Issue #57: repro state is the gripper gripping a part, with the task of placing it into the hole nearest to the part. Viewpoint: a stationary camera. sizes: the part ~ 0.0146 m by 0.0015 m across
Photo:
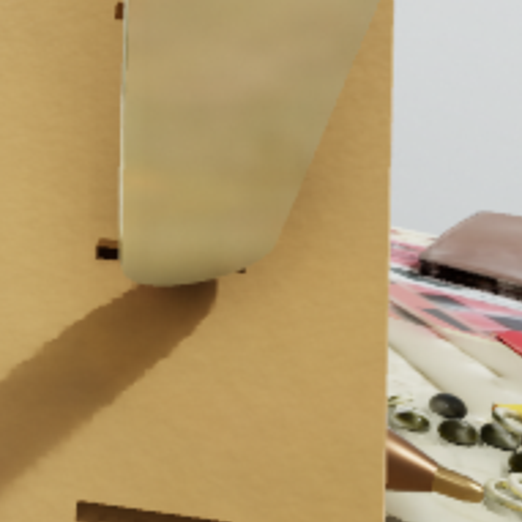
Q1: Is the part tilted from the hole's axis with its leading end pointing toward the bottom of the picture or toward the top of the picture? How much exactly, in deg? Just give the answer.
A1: down, 19°
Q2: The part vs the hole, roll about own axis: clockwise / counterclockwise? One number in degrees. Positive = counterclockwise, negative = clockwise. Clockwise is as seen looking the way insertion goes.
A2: 15
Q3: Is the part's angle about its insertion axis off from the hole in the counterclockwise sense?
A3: Yes.
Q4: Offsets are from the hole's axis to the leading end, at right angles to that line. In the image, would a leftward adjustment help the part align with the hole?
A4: Yes
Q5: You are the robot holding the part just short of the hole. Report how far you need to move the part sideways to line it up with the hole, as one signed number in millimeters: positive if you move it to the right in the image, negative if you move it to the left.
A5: -1.9 mm
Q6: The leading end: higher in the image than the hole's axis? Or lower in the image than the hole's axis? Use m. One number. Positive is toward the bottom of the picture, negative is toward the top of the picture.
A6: 0.0022
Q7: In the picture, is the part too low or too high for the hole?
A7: It's too low in the picture.
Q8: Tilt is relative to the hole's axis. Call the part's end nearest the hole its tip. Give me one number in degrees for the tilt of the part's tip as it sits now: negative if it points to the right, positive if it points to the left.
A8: -3°
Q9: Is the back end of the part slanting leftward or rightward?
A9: It slants leftward.
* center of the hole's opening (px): [170, 255]
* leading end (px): [190, 276]
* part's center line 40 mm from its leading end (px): [241, 36]
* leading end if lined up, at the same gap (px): [170, 255]
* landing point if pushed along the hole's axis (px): [189, 276]
